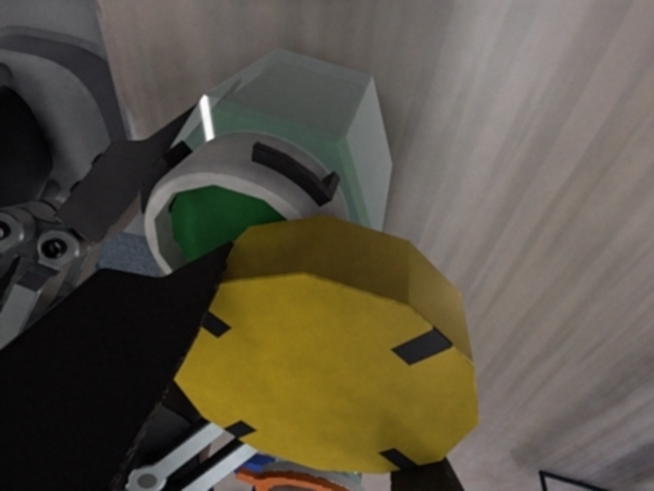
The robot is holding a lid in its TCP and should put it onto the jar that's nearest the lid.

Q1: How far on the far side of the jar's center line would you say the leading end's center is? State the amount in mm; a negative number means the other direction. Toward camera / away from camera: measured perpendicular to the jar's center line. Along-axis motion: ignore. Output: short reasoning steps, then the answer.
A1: Leading end at (328, 328), jar at (235, 261)
Gap along the axis ≈ 2.4 mm
Pushed straight on, it lands at (330, 321)
Its miss has a component of 19.3 px farther from the camera
Scale that way ≈ 2.76 px/mm
Offset = 19.3 / 2.76 = 7.0 mm
=> 7.0

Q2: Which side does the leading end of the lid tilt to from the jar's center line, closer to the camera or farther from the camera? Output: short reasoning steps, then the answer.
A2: Leading end at (328, 328)
10 mm back along its center line: (320, 363)
If it were straight, that would be at (319, 365)
The difference has a component of 1.9 px closer to the camera
At about 2.6 px/mm, that's 1.9 / 2.6 = 0.7 mm
Its back end leans asin(0.7 / 10) = 4° that way, so its leading end points farther from the camera
=> farther

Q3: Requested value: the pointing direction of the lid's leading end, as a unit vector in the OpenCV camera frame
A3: [0.19, -0.56, 0.81]

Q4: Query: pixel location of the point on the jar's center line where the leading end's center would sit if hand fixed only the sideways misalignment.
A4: (230, 268)
